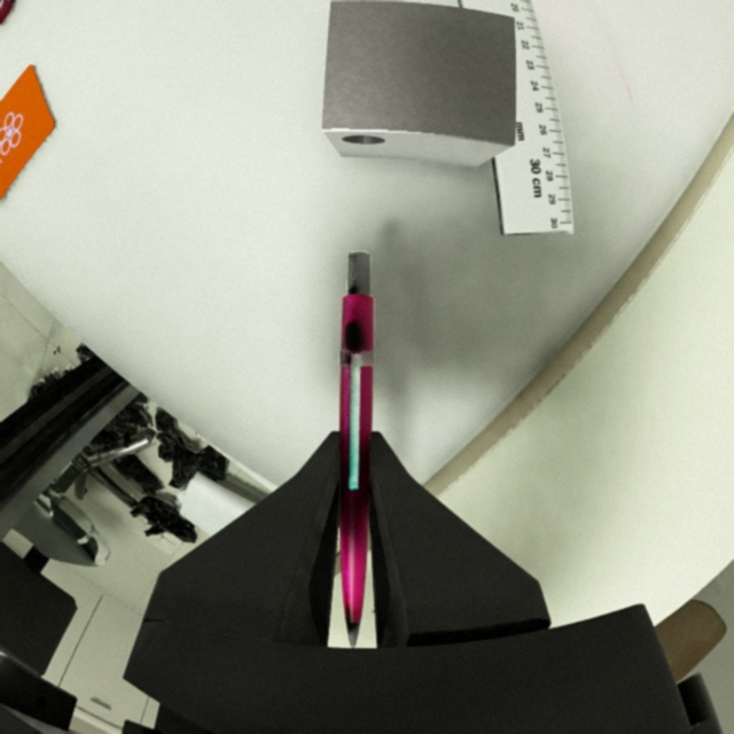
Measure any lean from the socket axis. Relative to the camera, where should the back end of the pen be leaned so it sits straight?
Away from the camera

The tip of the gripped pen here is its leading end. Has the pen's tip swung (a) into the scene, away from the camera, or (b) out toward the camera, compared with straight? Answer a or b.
a
